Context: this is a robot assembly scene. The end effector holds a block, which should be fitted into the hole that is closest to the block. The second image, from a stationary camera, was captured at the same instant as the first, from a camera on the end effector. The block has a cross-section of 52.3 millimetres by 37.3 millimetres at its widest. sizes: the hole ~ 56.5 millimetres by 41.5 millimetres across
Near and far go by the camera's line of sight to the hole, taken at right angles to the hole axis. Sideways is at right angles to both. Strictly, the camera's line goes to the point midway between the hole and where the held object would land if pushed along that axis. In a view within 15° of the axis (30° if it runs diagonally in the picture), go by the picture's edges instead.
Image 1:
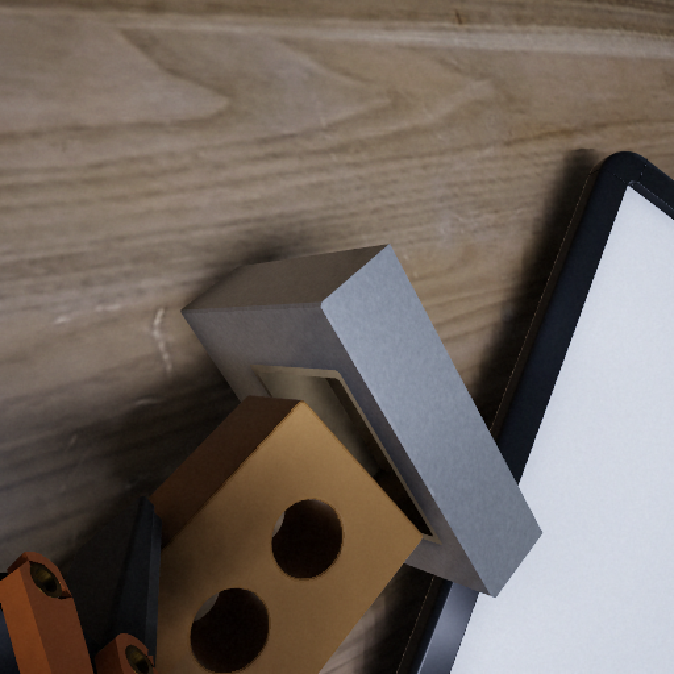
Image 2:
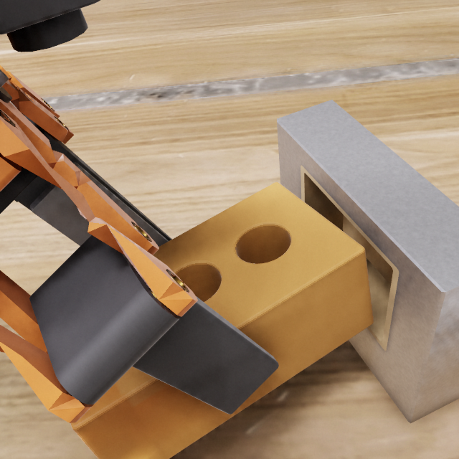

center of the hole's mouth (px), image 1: [342, 451]
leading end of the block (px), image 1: [333, 461]
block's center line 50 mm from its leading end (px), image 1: [207, 606]
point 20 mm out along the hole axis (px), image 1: [295, 499]
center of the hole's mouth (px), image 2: [342, 255]
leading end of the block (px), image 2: [324, 248]
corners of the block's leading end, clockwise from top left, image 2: [276, 179], [367, 248], [375, 323], [293, 249]
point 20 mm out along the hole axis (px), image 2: [294, 275]
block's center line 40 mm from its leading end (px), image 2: [233, 304]
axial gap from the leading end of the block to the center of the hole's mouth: 6.1 mm
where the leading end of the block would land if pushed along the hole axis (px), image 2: [338, 242]
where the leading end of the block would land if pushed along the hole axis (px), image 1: [347, 447]
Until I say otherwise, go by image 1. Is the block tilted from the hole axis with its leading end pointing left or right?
left
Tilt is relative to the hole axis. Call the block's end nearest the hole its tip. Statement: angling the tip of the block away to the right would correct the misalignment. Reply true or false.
true
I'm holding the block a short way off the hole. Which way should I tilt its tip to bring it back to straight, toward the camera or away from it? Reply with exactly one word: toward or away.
away
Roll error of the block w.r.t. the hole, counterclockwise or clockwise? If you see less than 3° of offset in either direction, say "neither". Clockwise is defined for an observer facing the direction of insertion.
counterclockwise
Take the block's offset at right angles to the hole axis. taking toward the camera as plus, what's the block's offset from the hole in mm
+5.3 mm
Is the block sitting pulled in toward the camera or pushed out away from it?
Pulled in toward the camera, 5.3 mm.
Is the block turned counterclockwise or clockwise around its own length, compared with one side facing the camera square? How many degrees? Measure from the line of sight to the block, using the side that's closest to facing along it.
clockwise, 25°
